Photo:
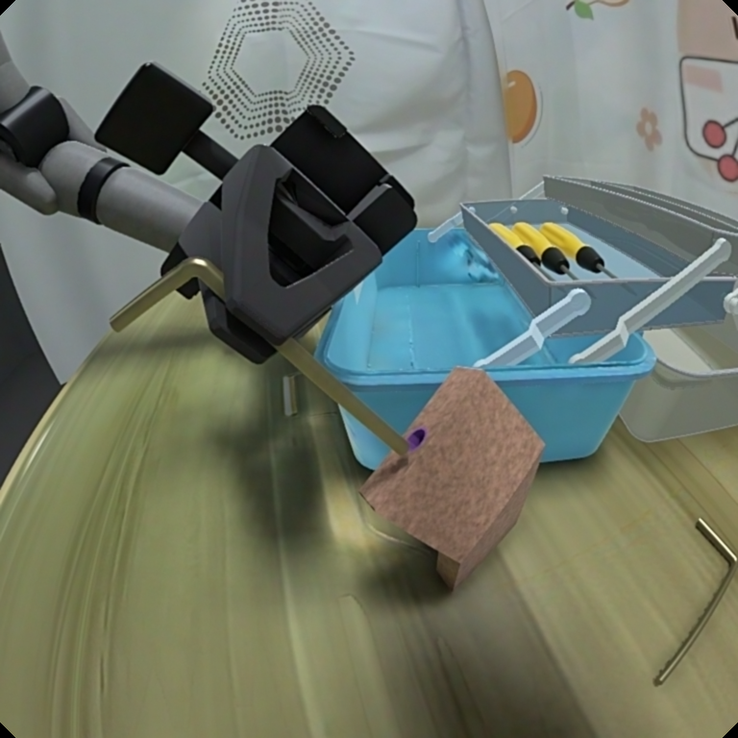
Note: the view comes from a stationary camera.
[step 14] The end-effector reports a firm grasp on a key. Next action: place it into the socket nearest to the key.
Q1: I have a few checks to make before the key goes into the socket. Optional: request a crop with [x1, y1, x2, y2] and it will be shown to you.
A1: [320, 380, 460, 520]
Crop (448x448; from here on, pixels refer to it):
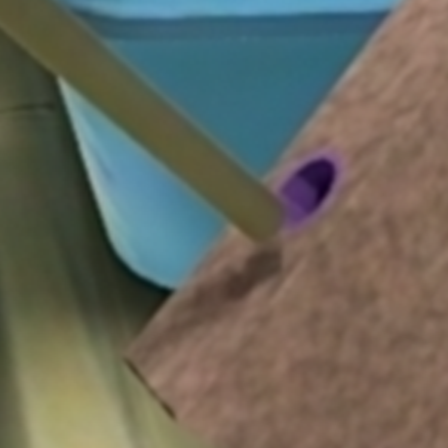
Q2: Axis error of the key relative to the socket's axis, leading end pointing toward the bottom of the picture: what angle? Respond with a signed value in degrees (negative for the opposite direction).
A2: 0
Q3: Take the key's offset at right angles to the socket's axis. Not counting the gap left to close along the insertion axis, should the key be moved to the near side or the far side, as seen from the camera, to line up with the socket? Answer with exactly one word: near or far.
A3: far
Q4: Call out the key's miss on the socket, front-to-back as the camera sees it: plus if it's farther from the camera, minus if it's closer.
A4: -4.7 mm
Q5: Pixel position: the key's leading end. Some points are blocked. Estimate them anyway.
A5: (269, 222)
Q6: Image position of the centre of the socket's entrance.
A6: (305, 190)
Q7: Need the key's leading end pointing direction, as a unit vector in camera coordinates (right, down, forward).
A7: [0.69, 0.64, 0.33]
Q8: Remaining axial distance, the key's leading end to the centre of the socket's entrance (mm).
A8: 3.6 mm
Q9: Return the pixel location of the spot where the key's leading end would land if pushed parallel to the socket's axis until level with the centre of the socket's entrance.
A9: (296, 244)
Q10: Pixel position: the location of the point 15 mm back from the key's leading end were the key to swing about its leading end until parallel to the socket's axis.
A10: (145, 119)
